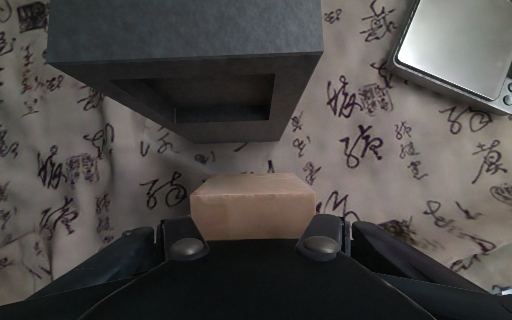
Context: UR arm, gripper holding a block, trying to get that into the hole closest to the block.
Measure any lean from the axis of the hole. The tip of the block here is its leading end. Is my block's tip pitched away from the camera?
No.
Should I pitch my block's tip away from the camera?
Yes.
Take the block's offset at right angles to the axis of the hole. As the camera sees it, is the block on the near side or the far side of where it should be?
the far side
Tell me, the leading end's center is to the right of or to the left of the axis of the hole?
Right
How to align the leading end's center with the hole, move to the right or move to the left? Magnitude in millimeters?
Left, 22 mm
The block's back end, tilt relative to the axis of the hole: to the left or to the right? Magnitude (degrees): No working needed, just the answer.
0°
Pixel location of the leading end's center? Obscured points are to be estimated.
(252, 181)
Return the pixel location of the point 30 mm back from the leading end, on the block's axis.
(253, 229)
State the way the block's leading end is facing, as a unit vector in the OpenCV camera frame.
[-0.02, -0.99, -0.10]
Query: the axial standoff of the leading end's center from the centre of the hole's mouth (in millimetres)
39 mm
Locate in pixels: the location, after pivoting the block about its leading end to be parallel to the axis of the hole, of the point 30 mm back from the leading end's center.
(254, 232)
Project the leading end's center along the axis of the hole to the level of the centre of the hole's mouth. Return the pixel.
(251, 118)
